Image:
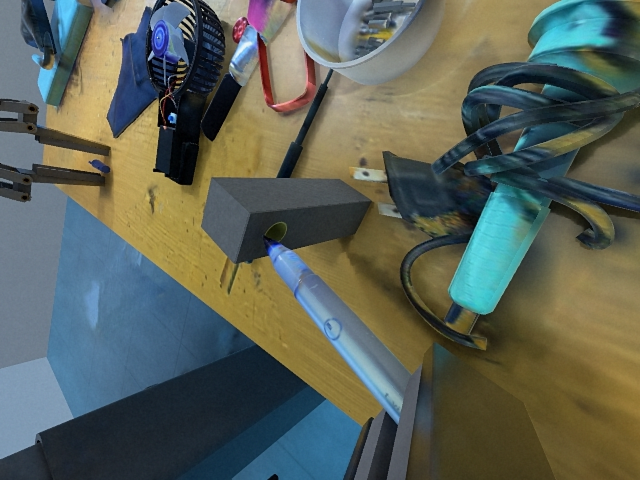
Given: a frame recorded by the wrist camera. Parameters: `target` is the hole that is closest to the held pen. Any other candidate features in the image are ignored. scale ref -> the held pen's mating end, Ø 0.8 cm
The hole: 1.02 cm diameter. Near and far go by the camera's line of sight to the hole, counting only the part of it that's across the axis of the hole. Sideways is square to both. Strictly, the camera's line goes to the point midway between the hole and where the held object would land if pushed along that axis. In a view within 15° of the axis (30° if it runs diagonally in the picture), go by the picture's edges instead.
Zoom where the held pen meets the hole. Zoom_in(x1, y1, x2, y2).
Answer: zoom_in(210, 190, 320, 300)
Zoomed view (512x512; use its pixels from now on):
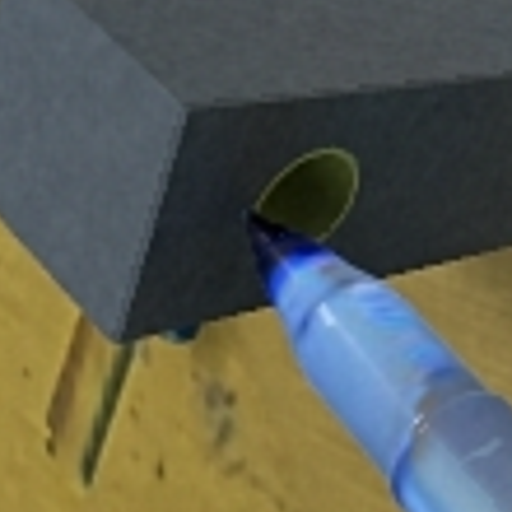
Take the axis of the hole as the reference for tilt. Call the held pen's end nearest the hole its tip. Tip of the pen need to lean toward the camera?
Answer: Yes
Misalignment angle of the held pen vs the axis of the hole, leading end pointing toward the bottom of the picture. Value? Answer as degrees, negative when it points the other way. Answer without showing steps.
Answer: -4
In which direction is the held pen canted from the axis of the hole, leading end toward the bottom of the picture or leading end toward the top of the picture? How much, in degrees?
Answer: 4° up
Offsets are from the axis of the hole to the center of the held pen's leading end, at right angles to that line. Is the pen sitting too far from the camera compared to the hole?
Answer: No
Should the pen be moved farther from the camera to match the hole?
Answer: Yes
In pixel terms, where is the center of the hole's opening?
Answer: (305, 205)
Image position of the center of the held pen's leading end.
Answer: (245, 212)
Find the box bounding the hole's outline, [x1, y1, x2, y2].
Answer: [254, 153, 353, 255]
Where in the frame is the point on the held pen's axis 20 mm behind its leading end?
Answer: (384, 372)
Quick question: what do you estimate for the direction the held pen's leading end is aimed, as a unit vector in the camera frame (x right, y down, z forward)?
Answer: [-0.60, -0.57, 0.56]
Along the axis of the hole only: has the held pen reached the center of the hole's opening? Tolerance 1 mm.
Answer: Yes
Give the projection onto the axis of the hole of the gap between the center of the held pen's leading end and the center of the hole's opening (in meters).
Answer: 0.000
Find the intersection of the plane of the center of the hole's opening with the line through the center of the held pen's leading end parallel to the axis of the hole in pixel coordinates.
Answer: (244, 211)
